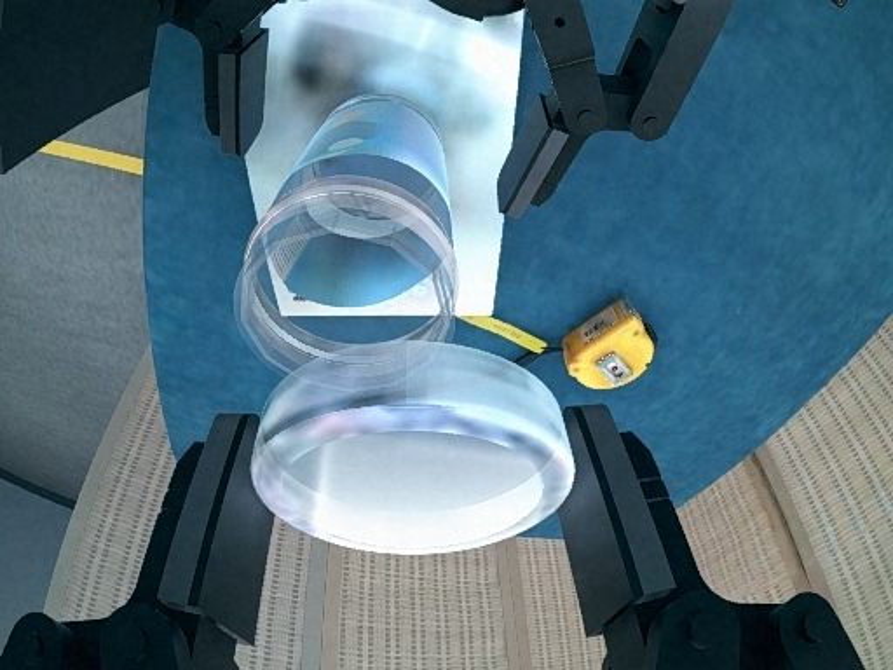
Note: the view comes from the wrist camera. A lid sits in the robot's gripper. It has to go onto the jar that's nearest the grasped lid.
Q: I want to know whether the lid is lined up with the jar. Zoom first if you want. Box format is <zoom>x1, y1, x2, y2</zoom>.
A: <zoom>170, 70, 690, 590</zoom>
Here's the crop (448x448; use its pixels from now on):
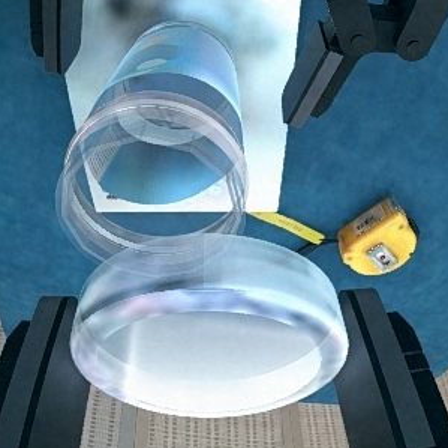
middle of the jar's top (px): [148, 219]
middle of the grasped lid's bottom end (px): [208, 328]
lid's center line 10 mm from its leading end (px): [208, 369]
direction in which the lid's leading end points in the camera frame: [-0.05, -0.68, 0.73]
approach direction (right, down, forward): [-0.04, -0.68, 0.73]
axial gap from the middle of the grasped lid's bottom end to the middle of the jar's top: 31.3 mm
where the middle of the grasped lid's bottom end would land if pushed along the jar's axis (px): [209, 227]
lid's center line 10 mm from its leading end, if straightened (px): [208, 370]

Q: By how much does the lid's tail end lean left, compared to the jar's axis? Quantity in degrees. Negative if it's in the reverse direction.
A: 0
